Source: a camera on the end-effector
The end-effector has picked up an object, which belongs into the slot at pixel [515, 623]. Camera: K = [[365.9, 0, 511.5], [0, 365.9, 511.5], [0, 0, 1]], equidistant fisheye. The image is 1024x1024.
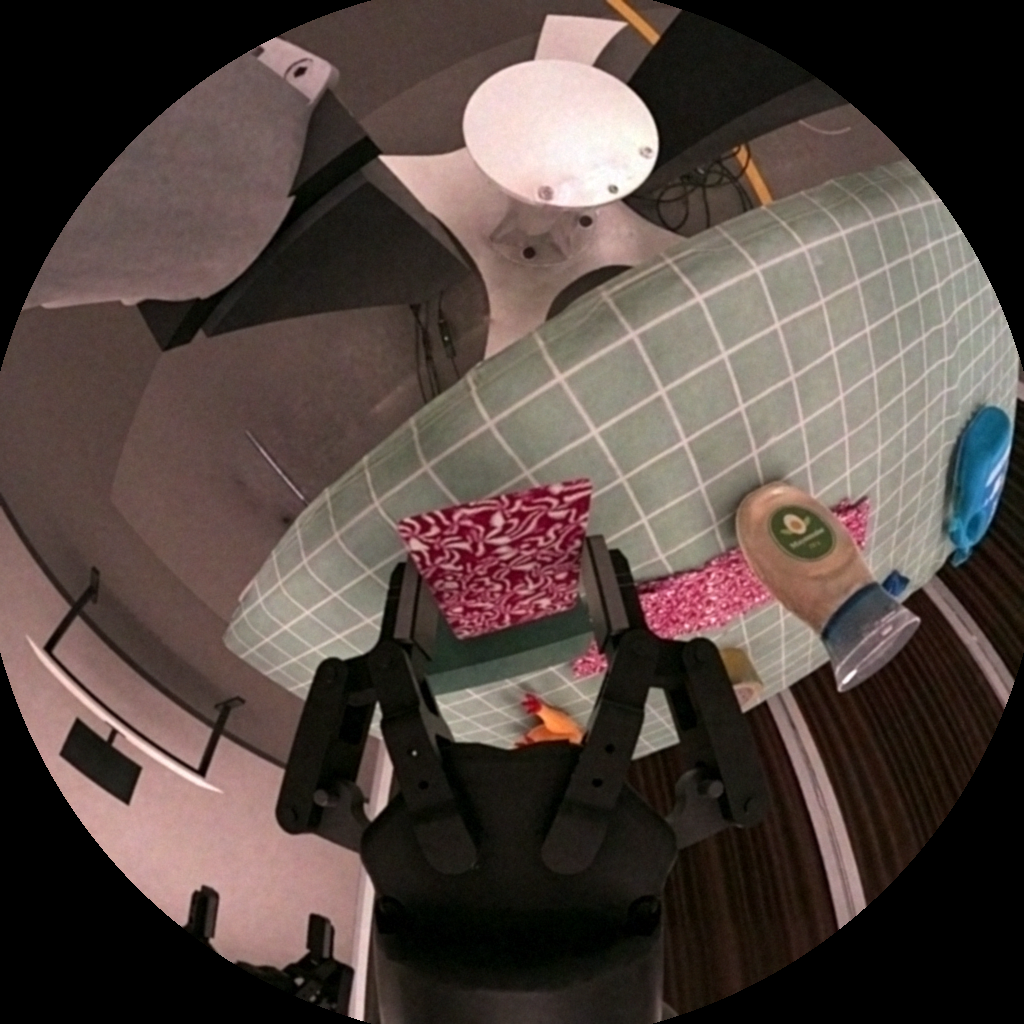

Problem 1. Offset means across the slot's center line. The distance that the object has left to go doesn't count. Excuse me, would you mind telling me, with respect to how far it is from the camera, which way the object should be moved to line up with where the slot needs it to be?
Farther from the camera
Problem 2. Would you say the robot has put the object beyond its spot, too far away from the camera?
No
